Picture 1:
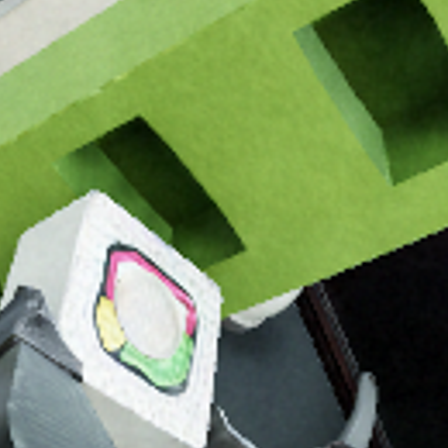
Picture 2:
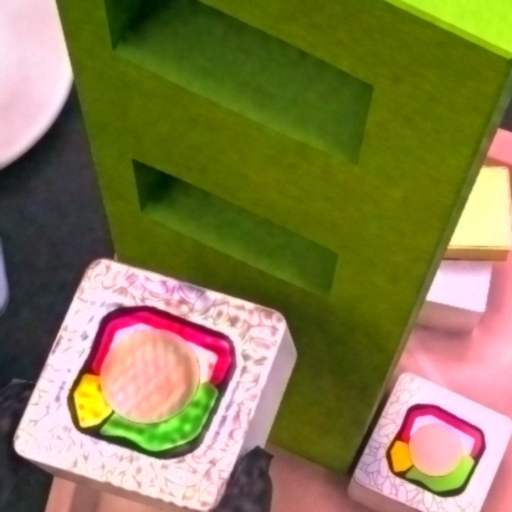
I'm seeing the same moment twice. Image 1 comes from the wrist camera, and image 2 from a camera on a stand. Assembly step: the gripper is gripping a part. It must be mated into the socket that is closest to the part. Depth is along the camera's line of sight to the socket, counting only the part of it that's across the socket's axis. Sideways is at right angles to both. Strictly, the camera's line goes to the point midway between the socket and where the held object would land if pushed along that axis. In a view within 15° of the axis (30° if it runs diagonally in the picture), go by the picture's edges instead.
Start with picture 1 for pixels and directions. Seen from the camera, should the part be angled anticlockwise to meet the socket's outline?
No
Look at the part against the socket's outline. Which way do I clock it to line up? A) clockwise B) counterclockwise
A
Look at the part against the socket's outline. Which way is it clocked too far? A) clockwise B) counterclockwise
B
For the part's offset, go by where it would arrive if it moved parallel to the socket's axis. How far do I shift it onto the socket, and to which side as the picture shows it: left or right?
3.4 mm to the right
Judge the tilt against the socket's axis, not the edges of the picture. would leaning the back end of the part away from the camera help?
no
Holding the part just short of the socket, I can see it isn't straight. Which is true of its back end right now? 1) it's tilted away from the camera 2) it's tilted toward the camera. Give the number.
1
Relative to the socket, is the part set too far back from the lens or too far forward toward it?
Too far back from the lens, 3.0 mm.
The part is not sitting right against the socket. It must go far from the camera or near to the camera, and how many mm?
Near to the camera, by 3.0 mm.
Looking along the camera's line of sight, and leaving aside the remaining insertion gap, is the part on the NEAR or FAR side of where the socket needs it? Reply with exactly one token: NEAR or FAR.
FAR
